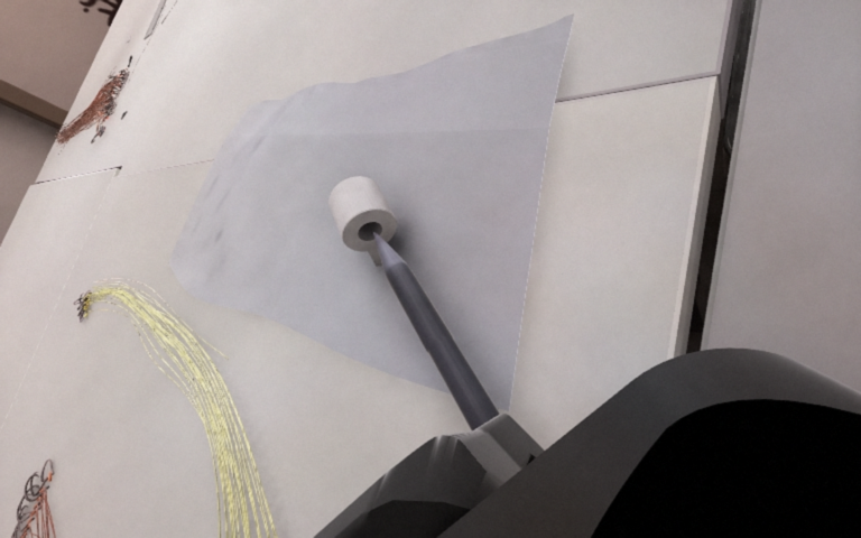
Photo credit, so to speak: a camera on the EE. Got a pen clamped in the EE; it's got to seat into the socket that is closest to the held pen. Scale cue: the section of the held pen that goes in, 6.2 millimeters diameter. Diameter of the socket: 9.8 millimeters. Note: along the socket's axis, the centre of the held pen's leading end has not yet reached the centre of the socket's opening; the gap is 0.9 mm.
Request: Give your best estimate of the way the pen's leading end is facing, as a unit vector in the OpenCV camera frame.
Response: [-0.41, -0.61, 0.68]
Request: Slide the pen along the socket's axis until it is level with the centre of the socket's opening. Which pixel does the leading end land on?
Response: [373, 231]
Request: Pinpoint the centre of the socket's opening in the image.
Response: [370, 231]
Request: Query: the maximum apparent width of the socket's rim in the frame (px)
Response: 25
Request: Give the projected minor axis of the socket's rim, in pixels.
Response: 18
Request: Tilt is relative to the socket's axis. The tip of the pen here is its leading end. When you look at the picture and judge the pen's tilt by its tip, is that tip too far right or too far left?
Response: The tip is too far left.
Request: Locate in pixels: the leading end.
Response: [374, 232]
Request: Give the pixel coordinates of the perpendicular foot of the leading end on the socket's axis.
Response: [370, 233]
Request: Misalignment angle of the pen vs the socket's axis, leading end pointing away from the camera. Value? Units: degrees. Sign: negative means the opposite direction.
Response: +8.1
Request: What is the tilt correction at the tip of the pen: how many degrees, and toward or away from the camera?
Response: 8.1° toward the camera
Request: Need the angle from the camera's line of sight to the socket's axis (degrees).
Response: 46.3
